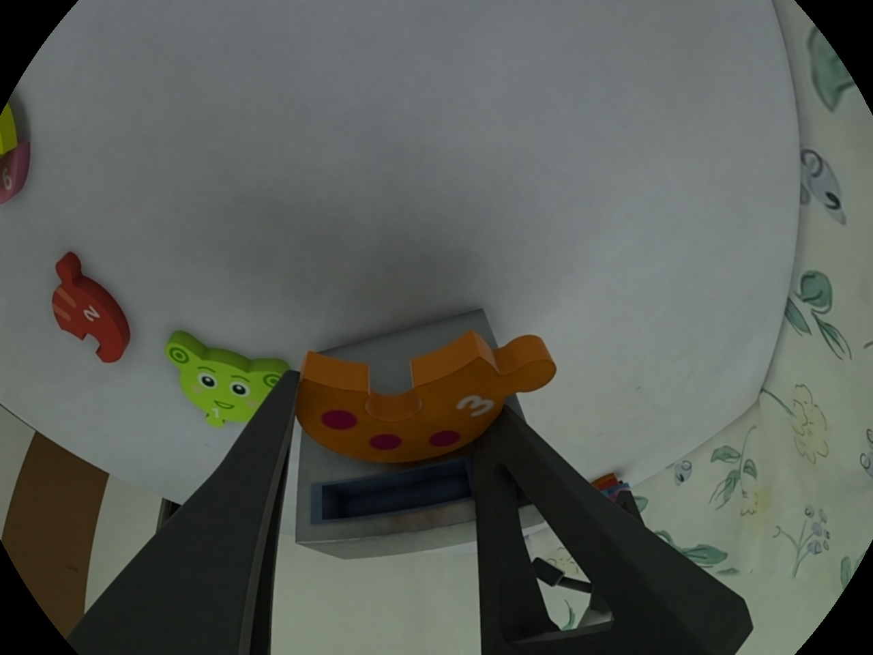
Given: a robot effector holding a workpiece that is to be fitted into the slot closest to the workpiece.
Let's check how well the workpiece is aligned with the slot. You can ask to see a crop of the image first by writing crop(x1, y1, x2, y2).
crop(240, 260, 620, 640)
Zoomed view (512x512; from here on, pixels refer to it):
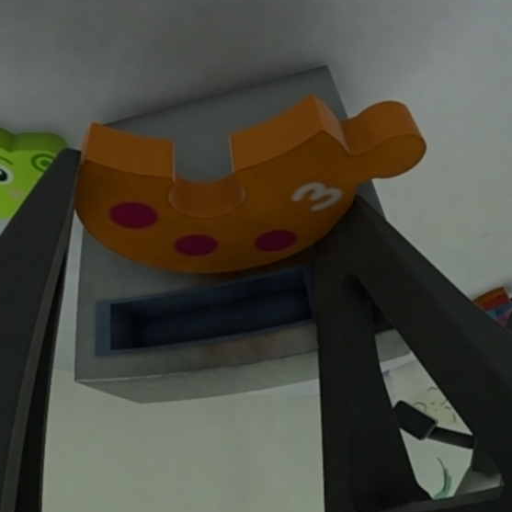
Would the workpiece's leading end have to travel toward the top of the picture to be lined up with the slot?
No
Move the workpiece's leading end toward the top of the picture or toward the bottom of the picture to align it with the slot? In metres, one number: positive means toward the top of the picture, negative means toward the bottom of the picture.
-0.0135
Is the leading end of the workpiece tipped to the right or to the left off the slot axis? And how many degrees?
Right, 2°
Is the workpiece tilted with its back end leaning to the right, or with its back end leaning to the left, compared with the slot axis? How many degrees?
Left, 2°
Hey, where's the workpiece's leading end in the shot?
[251, 251]
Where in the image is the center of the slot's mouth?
[203, 314]
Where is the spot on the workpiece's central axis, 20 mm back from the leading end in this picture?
[223, 205]
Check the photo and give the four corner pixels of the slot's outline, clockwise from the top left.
[110, 303], [301, 268], [312, 318], [110, 350]
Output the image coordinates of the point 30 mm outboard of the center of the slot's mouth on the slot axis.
[144, 257]
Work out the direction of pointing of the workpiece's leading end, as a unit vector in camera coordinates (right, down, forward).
[0.24, 0.70, 0.67]
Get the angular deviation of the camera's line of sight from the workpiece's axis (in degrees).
30°
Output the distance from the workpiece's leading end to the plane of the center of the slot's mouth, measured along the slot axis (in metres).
0.0022 m
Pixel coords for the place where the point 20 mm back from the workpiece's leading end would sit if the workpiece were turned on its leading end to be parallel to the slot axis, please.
[226, 206]
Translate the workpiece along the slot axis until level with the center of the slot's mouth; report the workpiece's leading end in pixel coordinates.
[253, 255]
